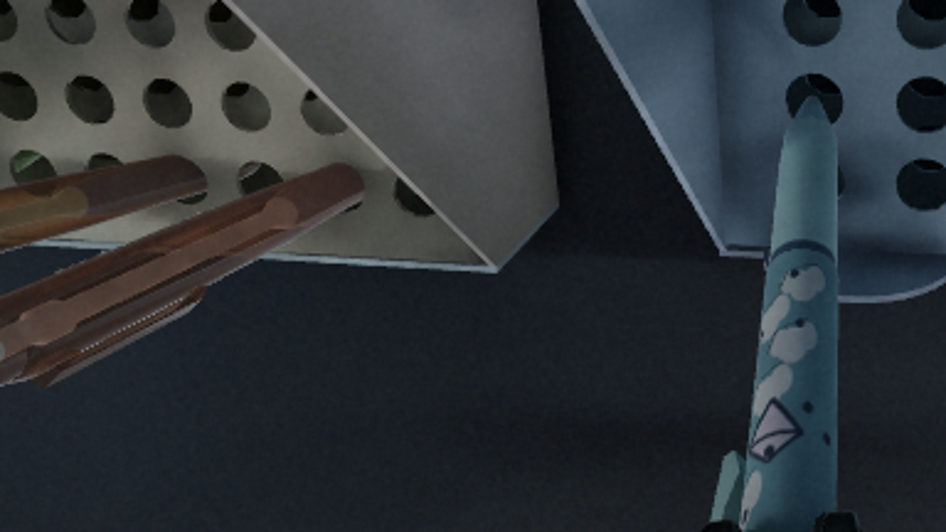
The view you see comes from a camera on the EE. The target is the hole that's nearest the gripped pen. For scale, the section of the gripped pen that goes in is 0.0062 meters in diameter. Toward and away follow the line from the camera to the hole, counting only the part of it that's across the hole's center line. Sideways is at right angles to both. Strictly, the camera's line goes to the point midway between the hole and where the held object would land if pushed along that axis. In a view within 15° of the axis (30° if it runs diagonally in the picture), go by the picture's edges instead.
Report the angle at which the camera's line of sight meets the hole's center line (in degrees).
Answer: 22
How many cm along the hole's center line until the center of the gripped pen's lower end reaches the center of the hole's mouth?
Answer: 0.5 cm
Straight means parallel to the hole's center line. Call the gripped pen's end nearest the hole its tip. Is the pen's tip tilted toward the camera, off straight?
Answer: Yes.
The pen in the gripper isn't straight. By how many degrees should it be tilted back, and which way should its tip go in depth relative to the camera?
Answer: 7°, tip away from the camera
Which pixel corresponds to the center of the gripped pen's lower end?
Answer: [812, 99]
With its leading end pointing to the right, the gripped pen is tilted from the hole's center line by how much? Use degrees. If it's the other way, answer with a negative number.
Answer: -13
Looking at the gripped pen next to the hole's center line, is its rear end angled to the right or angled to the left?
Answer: right
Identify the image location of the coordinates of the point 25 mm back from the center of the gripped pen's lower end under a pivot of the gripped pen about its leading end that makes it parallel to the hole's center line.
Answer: [785, 146]
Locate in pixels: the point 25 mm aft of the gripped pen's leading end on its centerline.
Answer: [808, 173]
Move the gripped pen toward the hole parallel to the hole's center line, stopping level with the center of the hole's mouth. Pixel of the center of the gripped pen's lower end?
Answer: [817, 91]
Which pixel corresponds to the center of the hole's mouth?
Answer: [814, 101]
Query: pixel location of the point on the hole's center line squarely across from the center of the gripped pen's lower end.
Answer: [809, 109]
